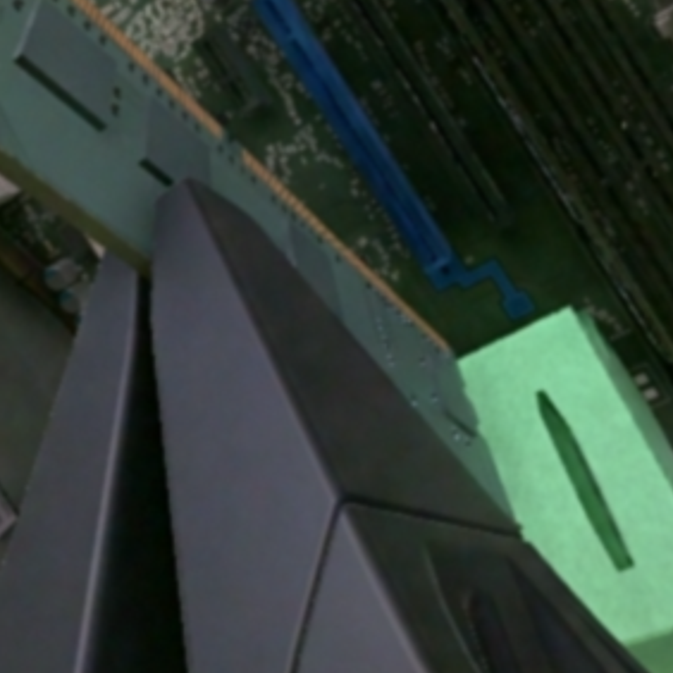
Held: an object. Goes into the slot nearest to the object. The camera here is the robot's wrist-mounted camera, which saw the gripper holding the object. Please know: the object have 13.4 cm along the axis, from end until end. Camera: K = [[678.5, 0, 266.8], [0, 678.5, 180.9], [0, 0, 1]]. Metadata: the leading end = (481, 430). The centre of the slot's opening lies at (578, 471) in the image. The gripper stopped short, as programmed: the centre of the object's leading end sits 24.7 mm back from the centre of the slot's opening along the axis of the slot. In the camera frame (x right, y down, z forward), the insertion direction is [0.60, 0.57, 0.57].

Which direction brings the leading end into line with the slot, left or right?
Right
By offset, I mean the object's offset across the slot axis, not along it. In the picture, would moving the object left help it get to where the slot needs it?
No
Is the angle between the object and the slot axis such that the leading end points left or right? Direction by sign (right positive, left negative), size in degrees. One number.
+0.8
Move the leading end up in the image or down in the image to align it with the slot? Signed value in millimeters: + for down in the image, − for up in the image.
0.0
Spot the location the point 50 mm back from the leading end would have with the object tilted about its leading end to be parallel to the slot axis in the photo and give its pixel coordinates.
(302, 276)
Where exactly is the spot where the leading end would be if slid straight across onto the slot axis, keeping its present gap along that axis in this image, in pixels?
(524, 418)
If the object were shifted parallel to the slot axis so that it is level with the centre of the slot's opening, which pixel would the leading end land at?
(538, 480)
